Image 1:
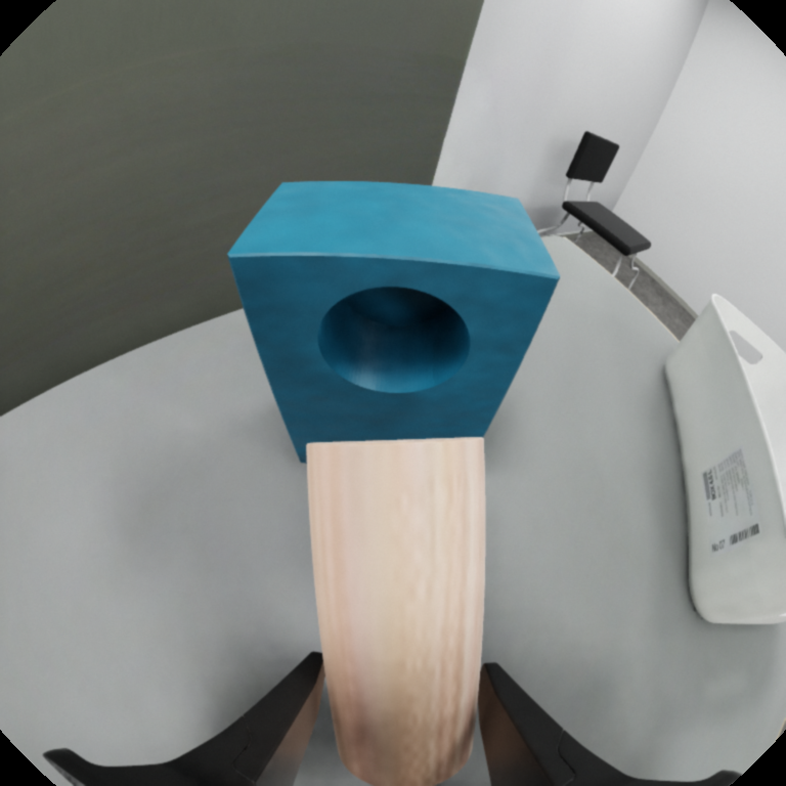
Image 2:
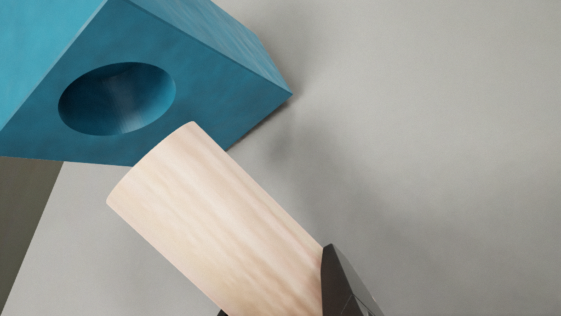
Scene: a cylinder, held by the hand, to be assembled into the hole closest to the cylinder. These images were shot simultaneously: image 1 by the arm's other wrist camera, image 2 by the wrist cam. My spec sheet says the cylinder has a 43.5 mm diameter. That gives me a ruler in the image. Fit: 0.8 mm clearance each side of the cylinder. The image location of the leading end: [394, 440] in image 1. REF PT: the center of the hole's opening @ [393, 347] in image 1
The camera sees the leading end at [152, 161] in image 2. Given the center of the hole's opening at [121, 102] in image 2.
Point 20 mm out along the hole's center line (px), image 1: [389, 404]
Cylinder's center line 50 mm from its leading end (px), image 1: [401, 622]
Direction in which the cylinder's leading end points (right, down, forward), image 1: [-0.03, -0.99, 0.12]
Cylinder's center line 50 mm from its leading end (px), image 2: [246, 250]
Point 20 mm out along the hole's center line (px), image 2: [138, 142]
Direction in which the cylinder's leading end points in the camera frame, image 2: [-0.70, -0.70, -0.10]
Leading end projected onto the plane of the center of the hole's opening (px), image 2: [127, 100]
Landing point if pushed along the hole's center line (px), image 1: [399, 351]
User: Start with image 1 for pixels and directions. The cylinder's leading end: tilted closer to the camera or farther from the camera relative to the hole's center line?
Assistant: Closer
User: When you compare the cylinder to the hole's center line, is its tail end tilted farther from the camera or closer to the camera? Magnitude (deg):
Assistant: Farther, 29°
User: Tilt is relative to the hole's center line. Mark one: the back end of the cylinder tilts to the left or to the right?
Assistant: right
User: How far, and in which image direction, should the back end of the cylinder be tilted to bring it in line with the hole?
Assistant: 5° to the left
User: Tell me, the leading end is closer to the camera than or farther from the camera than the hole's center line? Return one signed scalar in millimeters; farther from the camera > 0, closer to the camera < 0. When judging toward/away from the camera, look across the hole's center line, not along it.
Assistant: 1.3
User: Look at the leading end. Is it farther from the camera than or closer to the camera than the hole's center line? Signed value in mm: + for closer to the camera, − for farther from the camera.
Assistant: -1.3
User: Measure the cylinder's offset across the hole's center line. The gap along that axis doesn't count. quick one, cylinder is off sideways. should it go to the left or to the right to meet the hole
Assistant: to the left
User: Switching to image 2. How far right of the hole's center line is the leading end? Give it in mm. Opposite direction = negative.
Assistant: 2.3
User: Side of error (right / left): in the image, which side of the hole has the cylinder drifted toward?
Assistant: Right
